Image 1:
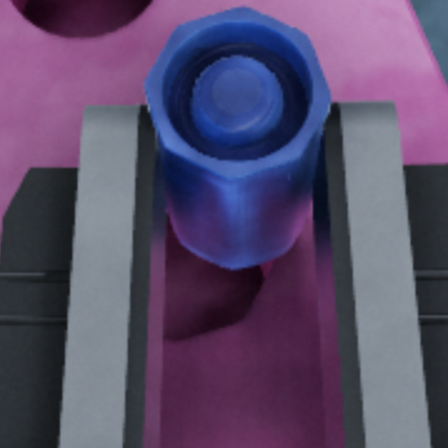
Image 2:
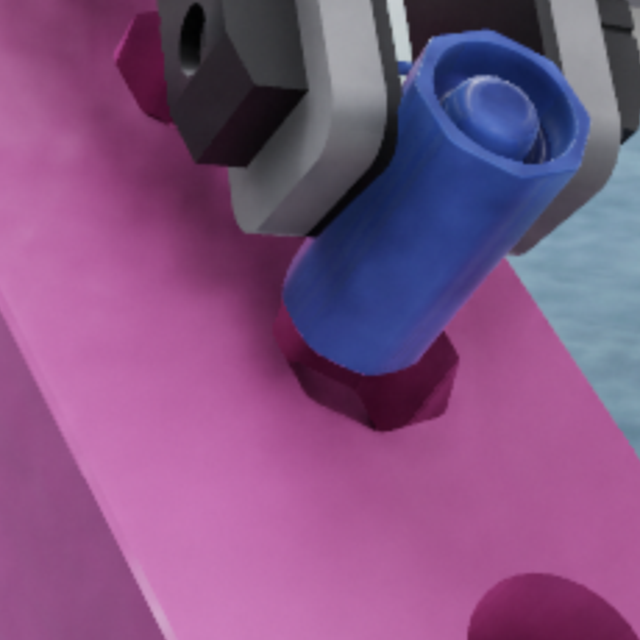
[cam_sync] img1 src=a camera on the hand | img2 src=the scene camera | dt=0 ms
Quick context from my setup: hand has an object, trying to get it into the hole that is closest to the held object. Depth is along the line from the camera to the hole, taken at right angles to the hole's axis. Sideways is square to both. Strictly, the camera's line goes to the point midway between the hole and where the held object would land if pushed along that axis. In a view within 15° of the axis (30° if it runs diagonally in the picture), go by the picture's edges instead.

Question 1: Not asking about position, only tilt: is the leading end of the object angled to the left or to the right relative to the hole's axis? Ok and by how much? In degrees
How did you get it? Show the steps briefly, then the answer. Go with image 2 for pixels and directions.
Leading end at [355, 309]
30 mm back along its center line: [499, 108]
If it were straight, that would be at [494, 105]
The difference has a component of 5.5 px to the right
At about 12.01 px/mm, that's 5.5 / 12.01 = 0.5 mm
Its rear end leans asin(0.5 / 30) = 1° that way, so its leading end points to the left
=> Left, 1 degree
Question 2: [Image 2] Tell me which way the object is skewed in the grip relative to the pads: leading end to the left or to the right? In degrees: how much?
0 degrees
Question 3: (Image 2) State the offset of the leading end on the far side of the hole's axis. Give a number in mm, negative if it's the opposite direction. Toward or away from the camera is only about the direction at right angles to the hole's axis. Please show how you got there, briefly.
Image 2: leading end at [355, 309], hole at [367, 345]
Image 1: leading end at [237, 199], hole at [181, 248]
Let g be the gap along the axis, d the offset away from image 2's camera, and s the offset to the right in image 2
s ≈ -3.0 mm
In image 2 it looks 2.2 mm out along the axis: 0.68 g + 0.74 d + 0.01 s = 2.2
In image 1 it looks 4.7 mm out along the axis: 0.27 g - 0.69 d + 0.68 s = 4.7
Solving: g = 9.8 mm, d = -6.0 mm
=> -6.0
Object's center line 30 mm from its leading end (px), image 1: [237, 93]
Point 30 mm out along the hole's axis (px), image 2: [498, 161]
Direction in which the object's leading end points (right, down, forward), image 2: [-0.33, 0.57, 0.75]
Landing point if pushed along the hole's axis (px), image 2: [317, 364]
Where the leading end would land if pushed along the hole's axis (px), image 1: [236, 225]
